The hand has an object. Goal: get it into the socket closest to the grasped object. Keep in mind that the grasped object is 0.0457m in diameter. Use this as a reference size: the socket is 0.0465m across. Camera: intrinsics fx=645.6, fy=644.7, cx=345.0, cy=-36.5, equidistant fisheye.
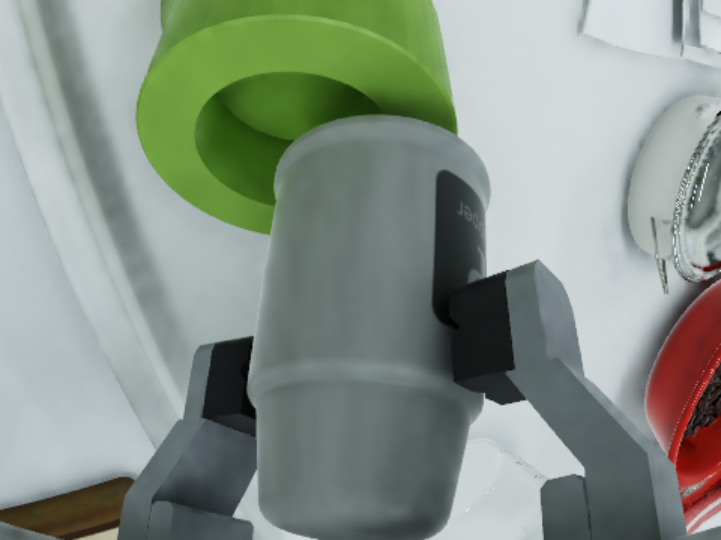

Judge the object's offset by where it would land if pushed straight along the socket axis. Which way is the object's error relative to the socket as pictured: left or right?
Right
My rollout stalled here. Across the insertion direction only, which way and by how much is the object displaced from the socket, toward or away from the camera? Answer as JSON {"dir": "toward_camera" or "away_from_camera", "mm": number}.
{"dir": "toward_camera", "mm": 2}
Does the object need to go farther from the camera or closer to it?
Farther from the camera, by 2 mm.
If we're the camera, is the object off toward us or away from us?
toward us
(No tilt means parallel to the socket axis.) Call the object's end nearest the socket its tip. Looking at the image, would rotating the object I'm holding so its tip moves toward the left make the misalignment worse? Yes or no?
No
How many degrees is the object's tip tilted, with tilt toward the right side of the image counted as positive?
5°
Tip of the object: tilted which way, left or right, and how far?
5° to the right
